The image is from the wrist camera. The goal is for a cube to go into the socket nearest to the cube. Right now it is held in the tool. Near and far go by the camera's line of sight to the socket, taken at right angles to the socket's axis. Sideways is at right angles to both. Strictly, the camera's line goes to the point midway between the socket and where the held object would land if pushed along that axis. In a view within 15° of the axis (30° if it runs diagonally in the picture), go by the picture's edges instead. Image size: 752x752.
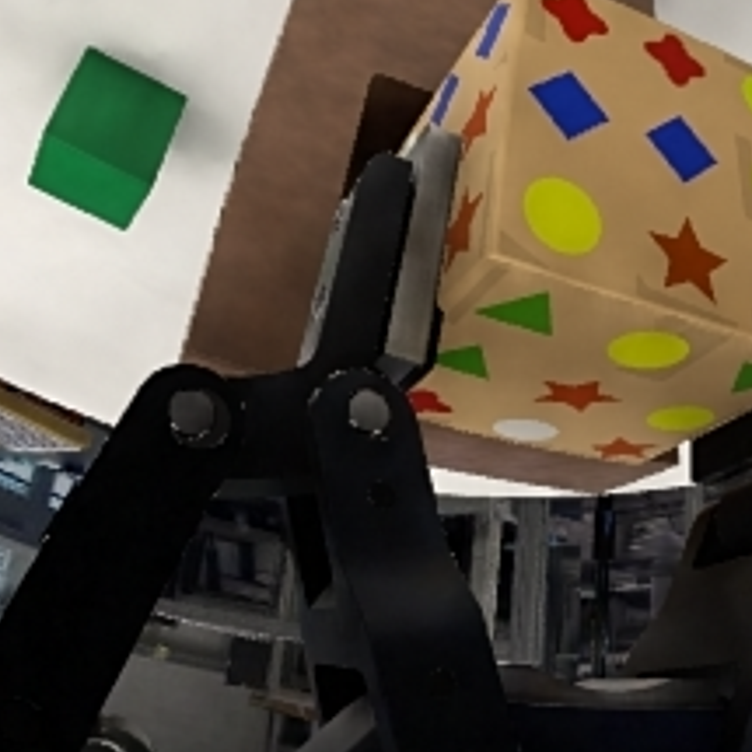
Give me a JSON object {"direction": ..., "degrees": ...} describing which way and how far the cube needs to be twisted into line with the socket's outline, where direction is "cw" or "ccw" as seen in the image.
{"direction": "ccw", "degrees": 2}
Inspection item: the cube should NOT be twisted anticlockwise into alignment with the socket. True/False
False
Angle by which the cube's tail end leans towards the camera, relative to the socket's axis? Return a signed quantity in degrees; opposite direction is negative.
-2
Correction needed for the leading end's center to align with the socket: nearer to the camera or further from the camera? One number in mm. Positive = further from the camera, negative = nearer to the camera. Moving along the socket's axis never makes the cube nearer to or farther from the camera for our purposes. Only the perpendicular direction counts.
25
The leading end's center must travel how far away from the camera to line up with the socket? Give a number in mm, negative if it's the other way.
25
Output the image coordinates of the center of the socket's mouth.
(472,213)
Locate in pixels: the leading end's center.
(509,308)
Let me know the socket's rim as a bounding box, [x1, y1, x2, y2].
[319, 69, 590, 364]
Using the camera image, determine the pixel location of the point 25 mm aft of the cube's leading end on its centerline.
(577,248)
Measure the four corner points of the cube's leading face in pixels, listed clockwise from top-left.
(397,151), (630,233), (632,468), (347,403)
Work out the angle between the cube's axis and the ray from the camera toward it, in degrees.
36°
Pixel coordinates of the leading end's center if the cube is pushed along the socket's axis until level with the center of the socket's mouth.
(467,343)
